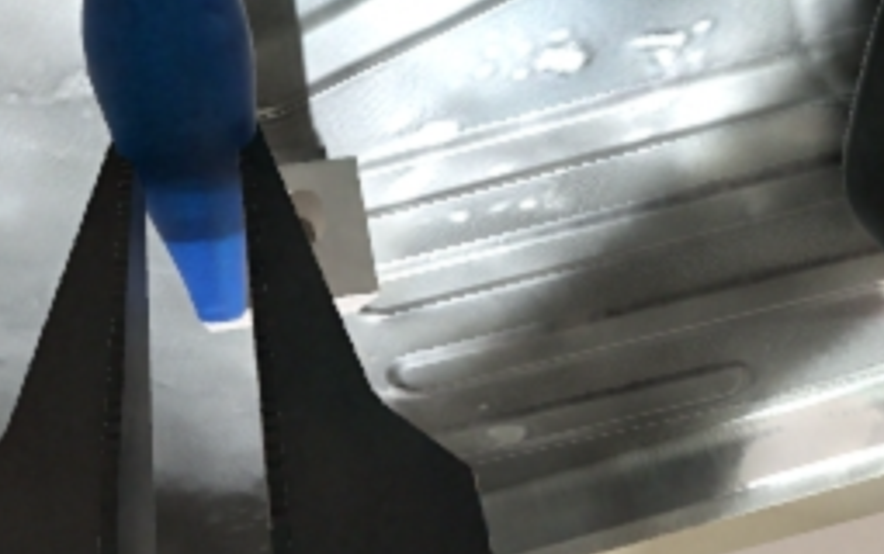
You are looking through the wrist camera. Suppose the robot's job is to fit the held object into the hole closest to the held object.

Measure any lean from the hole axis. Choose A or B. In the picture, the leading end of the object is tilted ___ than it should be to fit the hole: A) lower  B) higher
A
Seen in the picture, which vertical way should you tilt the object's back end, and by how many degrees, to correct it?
Down, 7°
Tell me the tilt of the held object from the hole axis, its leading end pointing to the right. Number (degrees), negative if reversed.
1
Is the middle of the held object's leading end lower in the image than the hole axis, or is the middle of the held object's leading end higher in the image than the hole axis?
lower
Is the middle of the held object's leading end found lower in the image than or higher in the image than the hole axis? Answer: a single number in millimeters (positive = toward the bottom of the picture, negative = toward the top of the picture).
19
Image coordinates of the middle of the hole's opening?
(288, 218)
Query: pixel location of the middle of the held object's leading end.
(221, 308)
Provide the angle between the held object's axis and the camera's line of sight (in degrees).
12
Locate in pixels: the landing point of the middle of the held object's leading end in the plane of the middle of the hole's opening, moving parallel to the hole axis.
(225, 315)
